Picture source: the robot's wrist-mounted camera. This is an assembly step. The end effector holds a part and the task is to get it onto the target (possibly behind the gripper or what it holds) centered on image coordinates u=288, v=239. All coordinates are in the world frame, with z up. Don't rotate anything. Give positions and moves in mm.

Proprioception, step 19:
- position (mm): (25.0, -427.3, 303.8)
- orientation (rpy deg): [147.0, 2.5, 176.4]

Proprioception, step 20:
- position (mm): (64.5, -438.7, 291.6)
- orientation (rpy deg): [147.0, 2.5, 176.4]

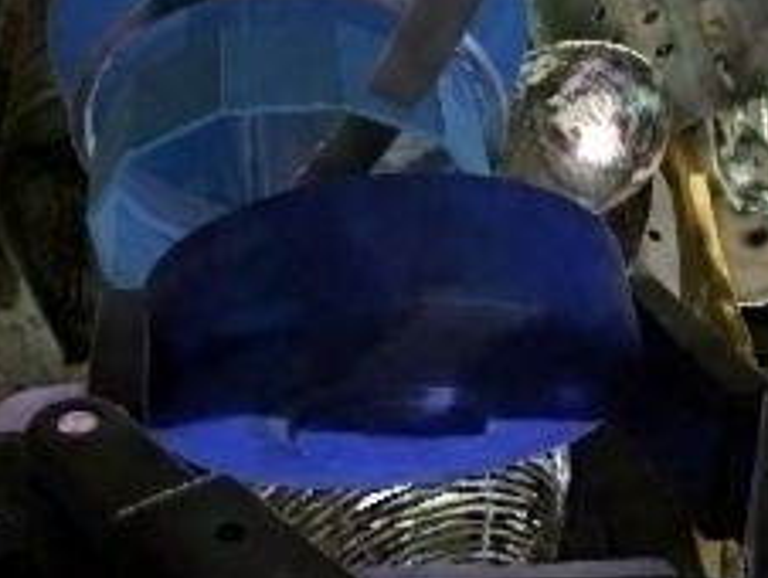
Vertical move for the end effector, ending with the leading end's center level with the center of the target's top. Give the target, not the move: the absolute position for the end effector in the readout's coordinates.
(64.5, -438.7, 280.0)
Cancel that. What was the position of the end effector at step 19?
(25.0, -427.3, 303.8)
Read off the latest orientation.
[147.0, 2.5, 176.4]
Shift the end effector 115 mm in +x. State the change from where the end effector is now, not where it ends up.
(115.0, 0.0, 0.0)
